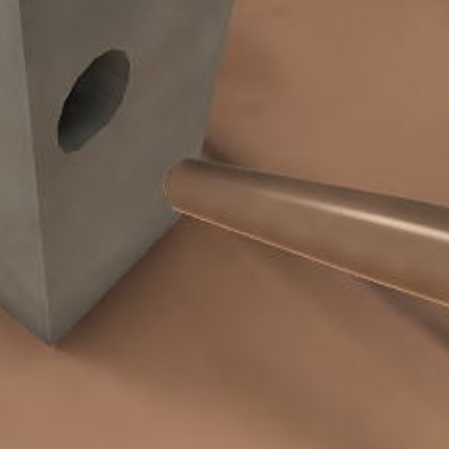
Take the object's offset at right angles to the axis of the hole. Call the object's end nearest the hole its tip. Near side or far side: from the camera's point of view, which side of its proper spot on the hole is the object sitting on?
Far side
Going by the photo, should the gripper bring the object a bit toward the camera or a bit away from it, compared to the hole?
A bit toward the camera, 1 mm.
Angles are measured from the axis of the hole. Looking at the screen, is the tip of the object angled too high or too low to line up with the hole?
Too low
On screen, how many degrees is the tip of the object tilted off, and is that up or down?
13.0°, down
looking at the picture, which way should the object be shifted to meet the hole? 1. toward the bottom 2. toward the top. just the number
2
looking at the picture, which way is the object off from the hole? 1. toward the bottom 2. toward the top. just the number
1
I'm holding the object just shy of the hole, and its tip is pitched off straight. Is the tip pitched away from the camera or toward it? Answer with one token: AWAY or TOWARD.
AWAY
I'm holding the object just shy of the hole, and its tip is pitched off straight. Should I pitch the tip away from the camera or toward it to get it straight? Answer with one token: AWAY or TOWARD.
TOWARD
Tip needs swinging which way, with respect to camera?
Toward the camera.
